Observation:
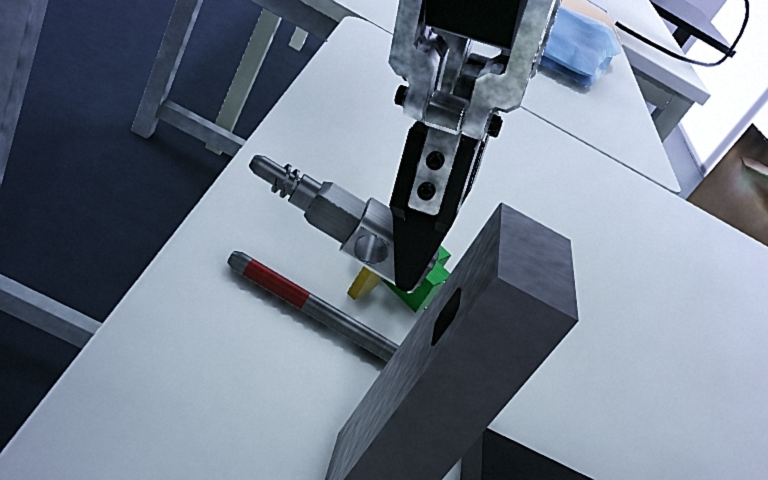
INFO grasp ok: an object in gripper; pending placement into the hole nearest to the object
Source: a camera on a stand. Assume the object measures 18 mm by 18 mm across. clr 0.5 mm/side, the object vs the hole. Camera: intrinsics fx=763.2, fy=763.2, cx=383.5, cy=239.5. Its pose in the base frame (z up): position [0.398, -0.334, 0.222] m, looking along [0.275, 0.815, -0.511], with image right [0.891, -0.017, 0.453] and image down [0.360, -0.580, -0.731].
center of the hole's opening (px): (446, 315)
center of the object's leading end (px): (425, 267)
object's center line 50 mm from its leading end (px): (302, 191)
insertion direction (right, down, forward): [0.88, 0.47, 0.11]
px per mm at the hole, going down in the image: 3.0
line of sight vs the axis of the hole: 77 degrees
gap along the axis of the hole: 1.2 cm
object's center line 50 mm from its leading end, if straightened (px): (297, 198)
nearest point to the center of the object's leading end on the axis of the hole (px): (414, 298)
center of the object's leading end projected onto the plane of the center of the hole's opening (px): (457, 283)
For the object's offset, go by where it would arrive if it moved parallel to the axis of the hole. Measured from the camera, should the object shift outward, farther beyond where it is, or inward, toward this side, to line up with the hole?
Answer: Inward
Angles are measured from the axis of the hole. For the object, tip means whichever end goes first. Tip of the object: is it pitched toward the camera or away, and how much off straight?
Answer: Away, 2°
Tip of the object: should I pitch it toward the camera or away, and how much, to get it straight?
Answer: Toward, 2°
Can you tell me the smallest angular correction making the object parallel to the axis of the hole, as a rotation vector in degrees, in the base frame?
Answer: [-1, -4, 0]
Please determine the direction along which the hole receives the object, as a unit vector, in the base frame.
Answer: [0.98, -0.20, 0.00]
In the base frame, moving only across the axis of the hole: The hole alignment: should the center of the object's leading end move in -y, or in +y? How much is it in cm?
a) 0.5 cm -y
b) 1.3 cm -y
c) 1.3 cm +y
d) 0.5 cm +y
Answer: b
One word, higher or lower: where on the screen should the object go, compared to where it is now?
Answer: lower
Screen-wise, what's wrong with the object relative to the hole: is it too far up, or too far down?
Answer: It's too far up on the screen.
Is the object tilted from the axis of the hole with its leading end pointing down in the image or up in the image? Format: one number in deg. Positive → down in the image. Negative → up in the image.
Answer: 3
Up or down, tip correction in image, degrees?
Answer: Up 3°
